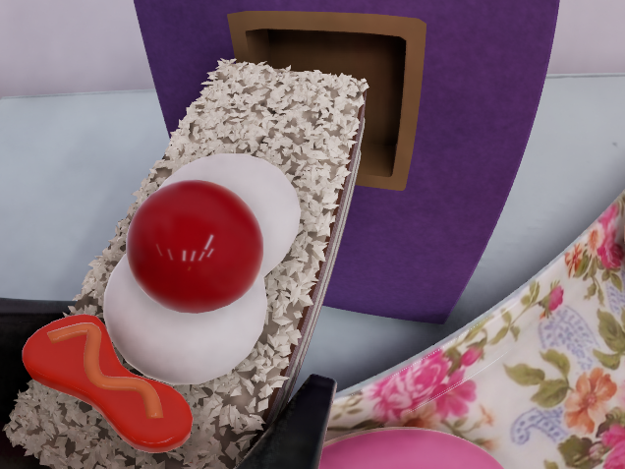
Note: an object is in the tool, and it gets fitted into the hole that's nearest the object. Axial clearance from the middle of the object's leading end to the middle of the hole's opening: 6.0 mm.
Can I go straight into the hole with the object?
No. Swing the object's tail end 4.5° left and 11.3° toward the camera, pivoting on its leading end. Twist it 4.4° counterclockwise, as seen from its tail end. Move the object 4.5 mm right and 2.1 mm toward the camera. Then push it straight in.

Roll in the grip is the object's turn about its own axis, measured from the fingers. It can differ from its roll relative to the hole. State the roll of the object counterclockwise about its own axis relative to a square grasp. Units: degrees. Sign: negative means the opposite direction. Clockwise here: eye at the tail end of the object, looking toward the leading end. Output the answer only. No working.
-5.8

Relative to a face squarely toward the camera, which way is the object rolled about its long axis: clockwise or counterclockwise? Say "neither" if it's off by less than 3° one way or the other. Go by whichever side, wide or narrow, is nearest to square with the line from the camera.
Counterclockwise

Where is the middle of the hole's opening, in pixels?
[325, 107]

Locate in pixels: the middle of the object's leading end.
[295, 121]

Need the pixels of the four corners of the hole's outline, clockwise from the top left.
[245, 28], [406, 34], [393, 177], [263, 159]

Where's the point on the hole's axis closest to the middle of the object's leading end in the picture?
[318, 122]

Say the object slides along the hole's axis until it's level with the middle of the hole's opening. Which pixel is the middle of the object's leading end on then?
[303, 106]
